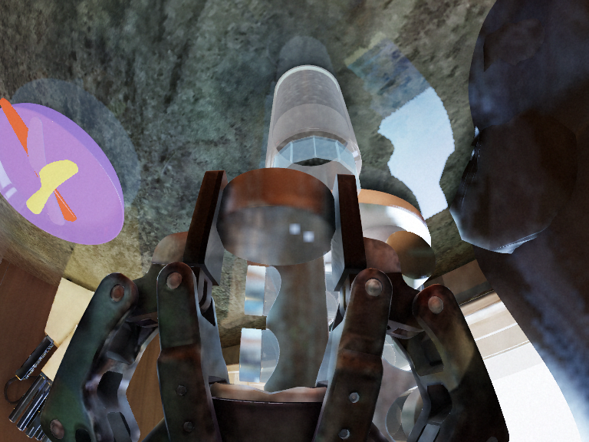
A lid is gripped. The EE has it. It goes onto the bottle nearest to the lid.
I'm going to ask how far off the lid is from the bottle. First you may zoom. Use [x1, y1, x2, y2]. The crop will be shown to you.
[140, 90, 390, 340]
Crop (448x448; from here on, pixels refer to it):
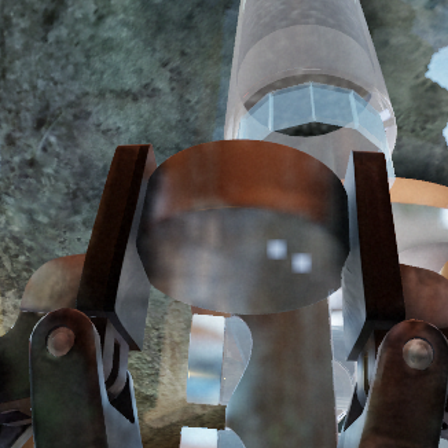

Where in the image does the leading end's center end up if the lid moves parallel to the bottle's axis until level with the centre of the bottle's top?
(247, 177)

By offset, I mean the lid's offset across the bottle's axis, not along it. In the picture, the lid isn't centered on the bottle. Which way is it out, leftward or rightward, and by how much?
Leftward, 14.8 mm

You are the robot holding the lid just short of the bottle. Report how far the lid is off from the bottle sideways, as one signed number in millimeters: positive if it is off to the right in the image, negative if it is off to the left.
-14.8 mm

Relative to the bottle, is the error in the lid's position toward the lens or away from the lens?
Toward the lens

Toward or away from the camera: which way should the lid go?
Away from the camera

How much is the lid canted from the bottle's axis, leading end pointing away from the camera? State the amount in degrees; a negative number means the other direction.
-6

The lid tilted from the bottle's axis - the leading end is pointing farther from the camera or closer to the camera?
Closer

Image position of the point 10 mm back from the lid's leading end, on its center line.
(243, 247)

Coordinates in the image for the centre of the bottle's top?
(314, 181)

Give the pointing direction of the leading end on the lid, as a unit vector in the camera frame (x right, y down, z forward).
[0.02, -0.84, 0.54]

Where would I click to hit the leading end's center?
(246, 207)

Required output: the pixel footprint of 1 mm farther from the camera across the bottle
3.1

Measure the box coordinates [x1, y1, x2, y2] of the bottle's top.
[232, 117, 394, 232]

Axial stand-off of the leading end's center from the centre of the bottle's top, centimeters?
0.90 cm
